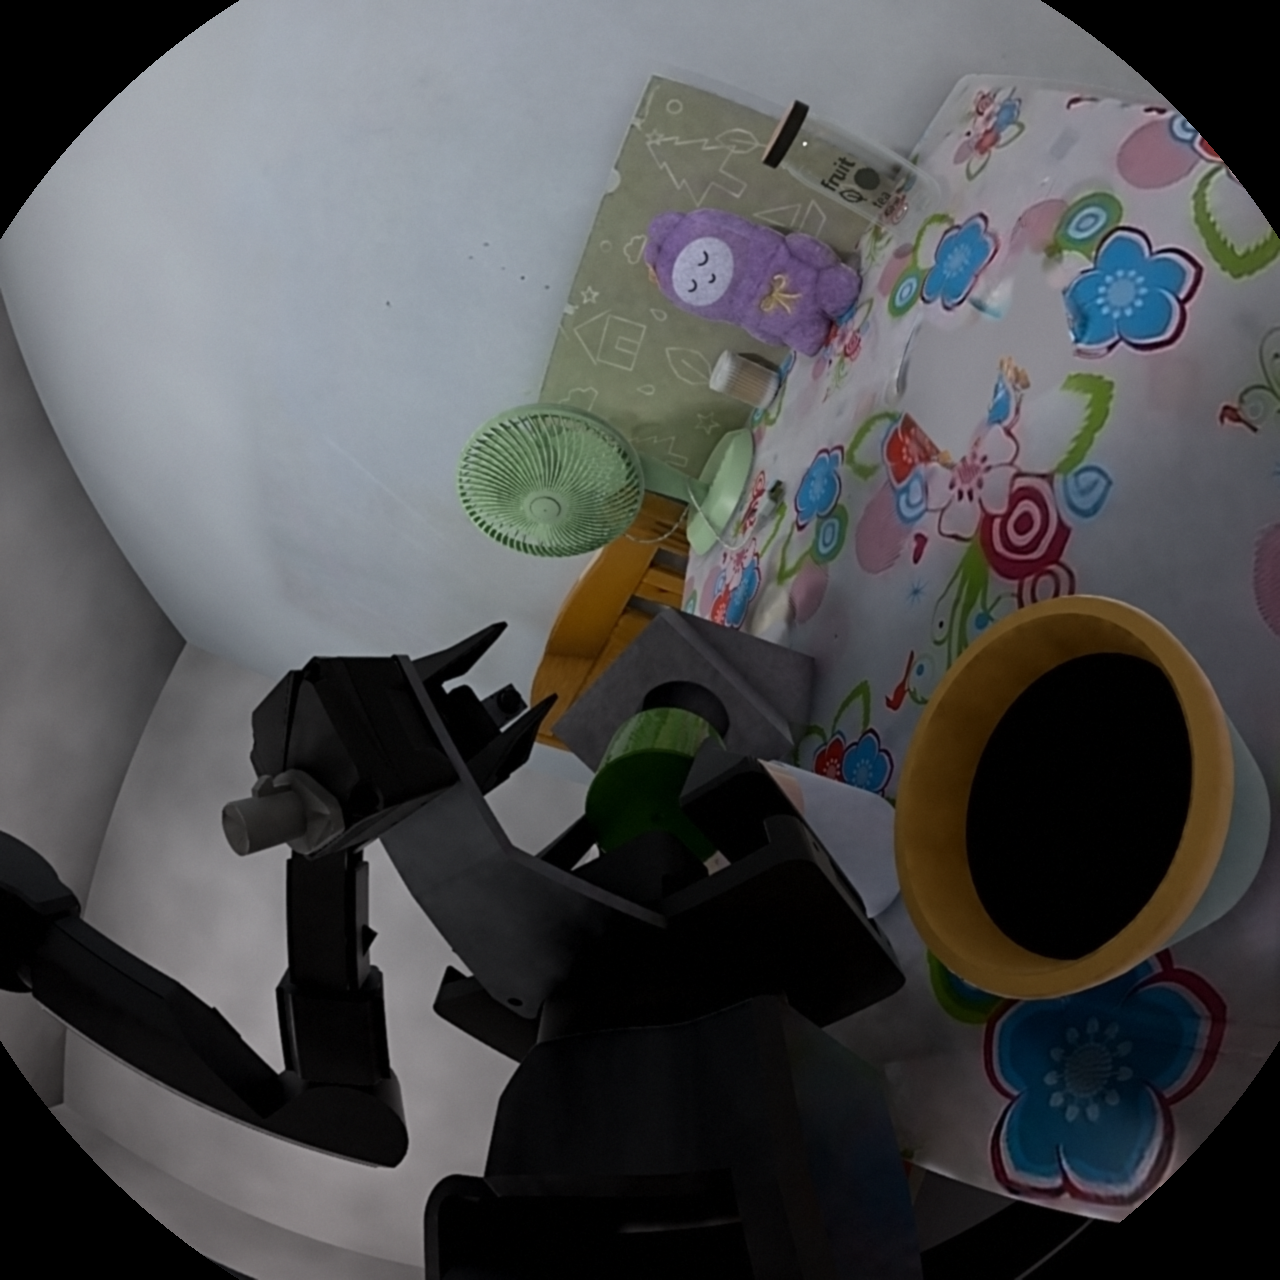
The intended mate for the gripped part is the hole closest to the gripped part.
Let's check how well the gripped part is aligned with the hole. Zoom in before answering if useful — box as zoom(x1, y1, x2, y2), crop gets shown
zoom(560, 600, 830, 870)
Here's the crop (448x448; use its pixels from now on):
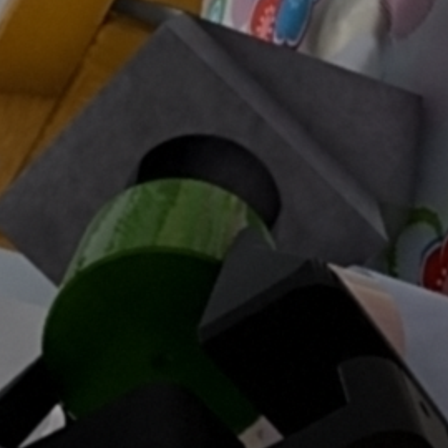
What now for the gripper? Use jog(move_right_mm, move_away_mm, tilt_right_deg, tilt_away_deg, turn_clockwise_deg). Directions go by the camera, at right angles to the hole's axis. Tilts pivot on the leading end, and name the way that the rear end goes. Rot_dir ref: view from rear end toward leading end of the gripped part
jog(0.0, 2.3, -4, -1, 0)
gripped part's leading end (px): [177, 274]
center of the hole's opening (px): [201, 212]
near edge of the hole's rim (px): [228, 138]
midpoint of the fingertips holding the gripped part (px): [165, 305]
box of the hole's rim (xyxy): [121, 133, 282, 287]
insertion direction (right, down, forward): [0.19, -0.13, 0.97]
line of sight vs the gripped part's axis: 24°
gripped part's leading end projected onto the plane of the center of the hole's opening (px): [203, 206]
